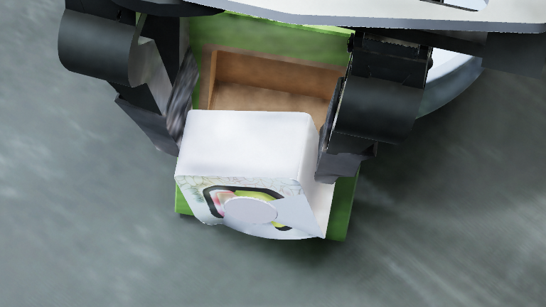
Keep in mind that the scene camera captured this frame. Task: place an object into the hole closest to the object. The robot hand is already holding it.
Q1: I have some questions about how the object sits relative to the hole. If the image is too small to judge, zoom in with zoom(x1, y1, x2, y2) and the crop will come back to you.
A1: zoom(120, 0, 400, 280)
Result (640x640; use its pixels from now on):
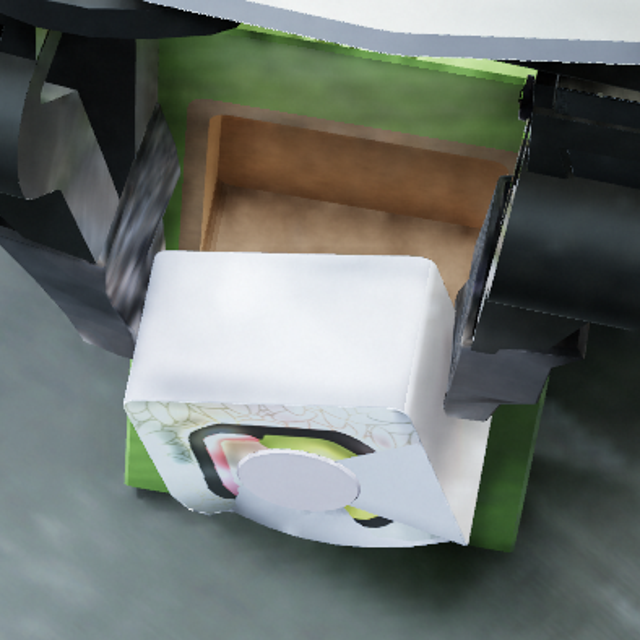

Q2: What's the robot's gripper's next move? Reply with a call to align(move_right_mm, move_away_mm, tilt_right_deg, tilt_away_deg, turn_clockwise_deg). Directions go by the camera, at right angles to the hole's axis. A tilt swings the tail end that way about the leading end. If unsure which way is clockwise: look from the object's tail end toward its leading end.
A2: align(0.2, -0.2, 0, 0, 17)

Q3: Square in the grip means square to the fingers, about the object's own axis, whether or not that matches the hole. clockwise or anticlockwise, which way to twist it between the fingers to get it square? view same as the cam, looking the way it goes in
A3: clockwise

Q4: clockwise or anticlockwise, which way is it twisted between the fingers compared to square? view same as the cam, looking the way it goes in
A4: anticlockwise

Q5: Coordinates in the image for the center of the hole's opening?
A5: (350, 217)

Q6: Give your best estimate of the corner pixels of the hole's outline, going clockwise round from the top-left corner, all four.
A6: (209, 111), (510, 163), (483, 317), (199, 268)

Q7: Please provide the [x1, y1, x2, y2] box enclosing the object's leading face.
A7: [151, 247, 497, 407]

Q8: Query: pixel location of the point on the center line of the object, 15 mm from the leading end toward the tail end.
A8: (308, 430)

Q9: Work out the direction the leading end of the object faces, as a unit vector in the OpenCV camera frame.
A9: [0.16, -0.87, 0.47]

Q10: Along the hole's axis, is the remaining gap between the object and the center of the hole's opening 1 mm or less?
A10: no

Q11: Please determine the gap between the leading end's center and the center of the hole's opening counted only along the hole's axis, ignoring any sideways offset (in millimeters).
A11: 16.7

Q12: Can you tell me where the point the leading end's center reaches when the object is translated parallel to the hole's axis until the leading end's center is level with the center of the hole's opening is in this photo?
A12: (348, 217)
